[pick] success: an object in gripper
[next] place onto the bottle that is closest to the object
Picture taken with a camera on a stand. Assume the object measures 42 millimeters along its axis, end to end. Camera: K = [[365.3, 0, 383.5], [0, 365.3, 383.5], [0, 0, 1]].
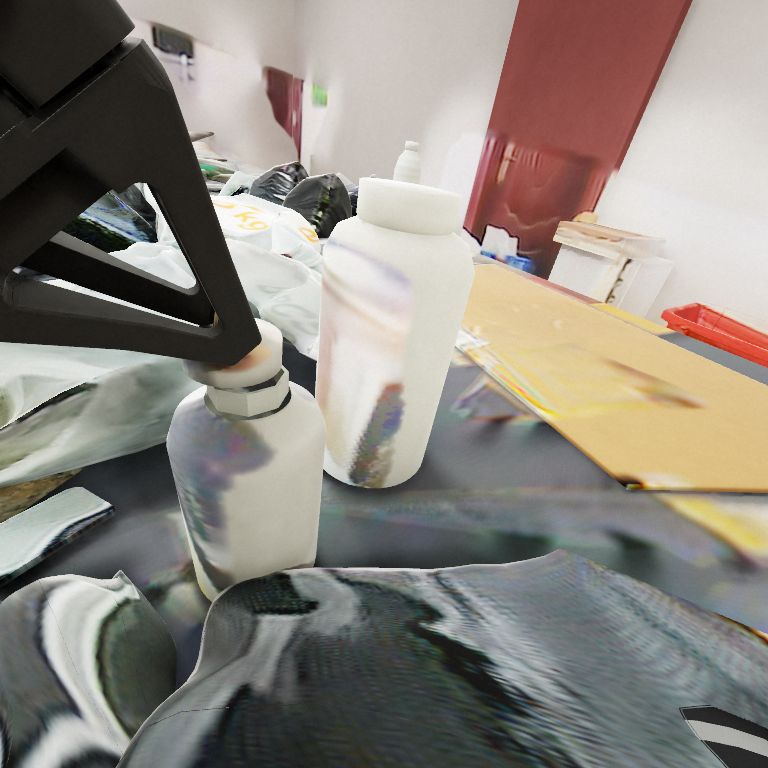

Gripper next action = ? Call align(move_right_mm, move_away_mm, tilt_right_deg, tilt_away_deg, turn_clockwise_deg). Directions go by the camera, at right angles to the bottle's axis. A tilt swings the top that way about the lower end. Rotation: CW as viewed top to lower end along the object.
align(4.9, -4.2, -1, 0, 0)
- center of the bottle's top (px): [247, 372]
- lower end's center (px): [234, 363]
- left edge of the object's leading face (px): [182, 365]
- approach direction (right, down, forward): [-0.15, 0.83, 0.54]
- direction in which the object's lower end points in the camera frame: [-0.17, 0.83, 0.54]
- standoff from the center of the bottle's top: 2 mm
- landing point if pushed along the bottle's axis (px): [234, 367]
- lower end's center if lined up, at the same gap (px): [247, 368]
